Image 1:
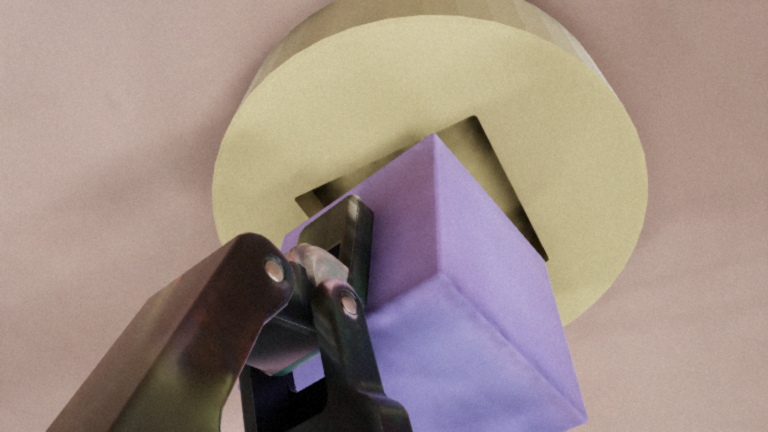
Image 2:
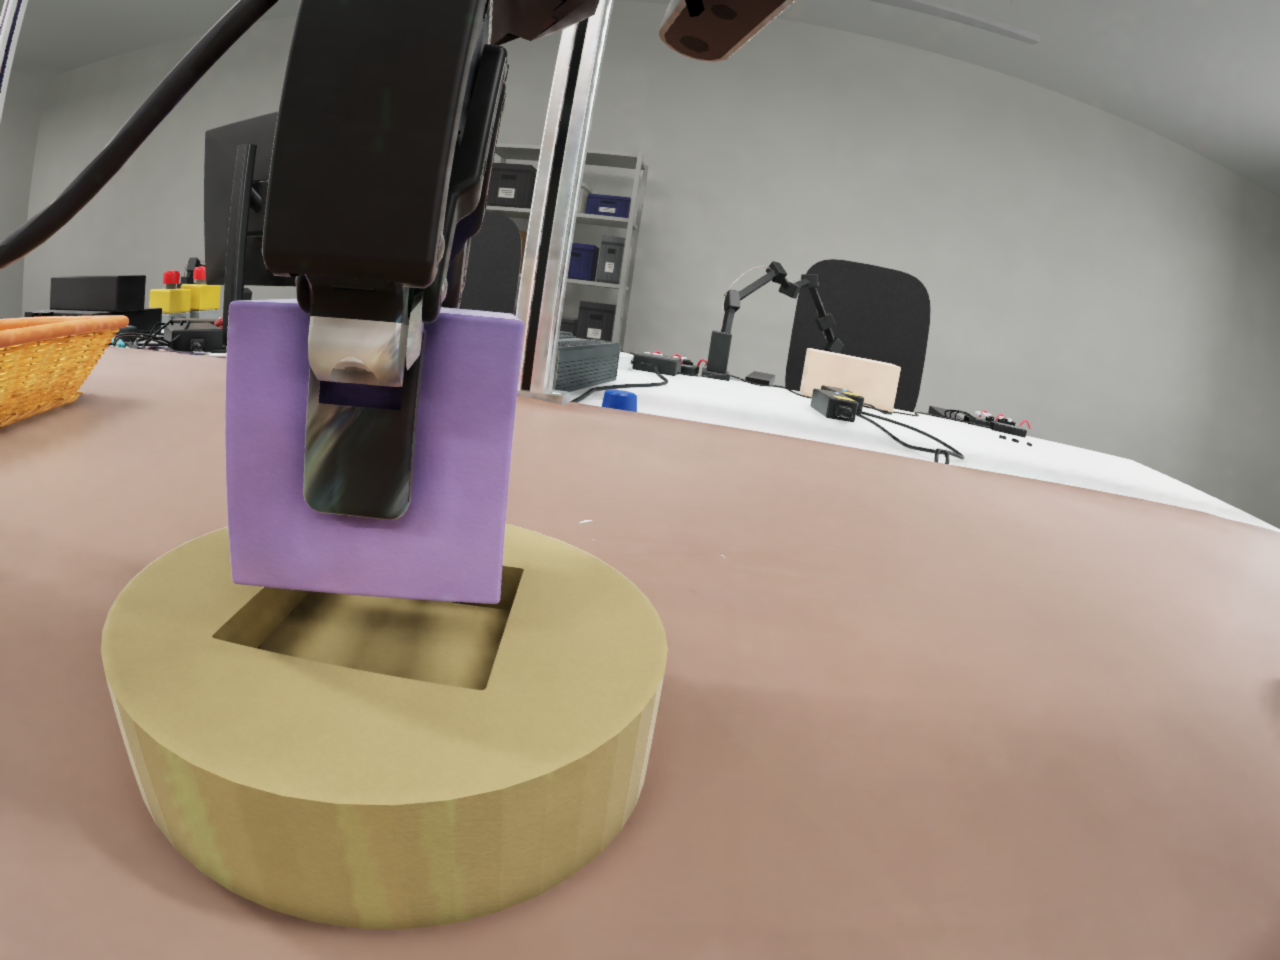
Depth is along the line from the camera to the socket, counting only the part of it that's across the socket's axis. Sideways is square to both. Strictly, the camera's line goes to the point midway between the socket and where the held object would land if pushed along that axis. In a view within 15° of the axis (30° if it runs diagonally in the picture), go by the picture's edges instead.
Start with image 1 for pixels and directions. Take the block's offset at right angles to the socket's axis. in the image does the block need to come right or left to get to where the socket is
right

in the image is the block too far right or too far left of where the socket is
too far left

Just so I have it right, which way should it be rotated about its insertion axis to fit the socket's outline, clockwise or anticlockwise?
Clockwise

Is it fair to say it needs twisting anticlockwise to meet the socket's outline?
No

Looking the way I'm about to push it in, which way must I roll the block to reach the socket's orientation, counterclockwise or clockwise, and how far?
Clockwise, 11°.

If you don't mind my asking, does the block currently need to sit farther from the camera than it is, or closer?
farther

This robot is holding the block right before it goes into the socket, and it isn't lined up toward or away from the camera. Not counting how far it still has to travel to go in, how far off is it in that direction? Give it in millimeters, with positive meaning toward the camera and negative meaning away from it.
+3.1 mm
